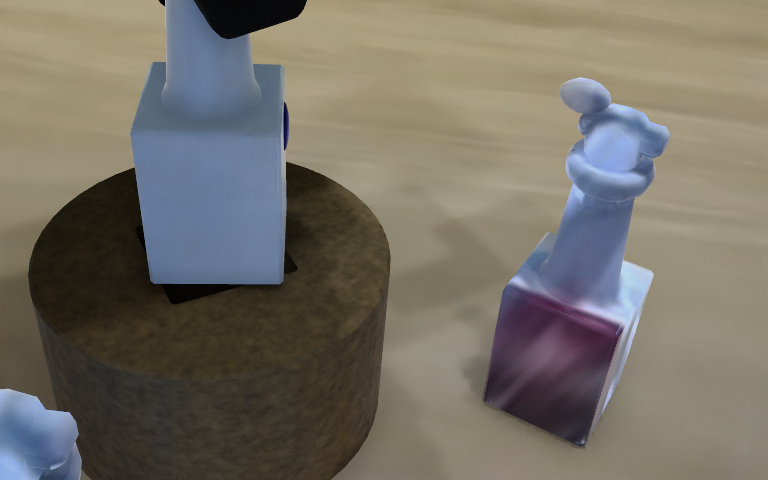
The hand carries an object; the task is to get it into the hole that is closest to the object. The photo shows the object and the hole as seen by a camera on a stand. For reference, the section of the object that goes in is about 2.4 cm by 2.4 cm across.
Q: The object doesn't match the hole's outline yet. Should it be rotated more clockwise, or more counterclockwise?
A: It should be rotated more counterclockwise.
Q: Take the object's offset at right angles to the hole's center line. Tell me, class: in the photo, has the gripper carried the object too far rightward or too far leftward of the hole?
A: It has carried it too far rightward.
